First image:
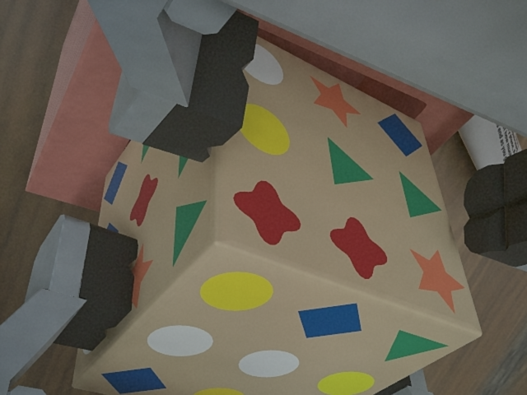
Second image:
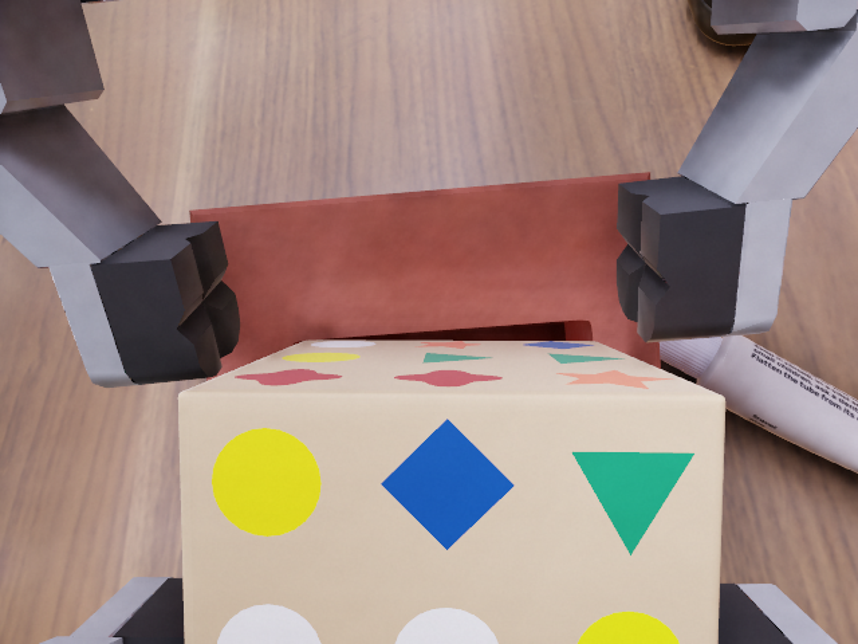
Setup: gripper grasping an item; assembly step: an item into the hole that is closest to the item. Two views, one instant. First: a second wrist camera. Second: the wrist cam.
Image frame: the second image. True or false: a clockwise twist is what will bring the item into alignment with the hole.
False

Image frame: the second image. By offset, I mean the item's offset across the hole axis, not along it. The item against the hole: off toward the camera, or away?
away
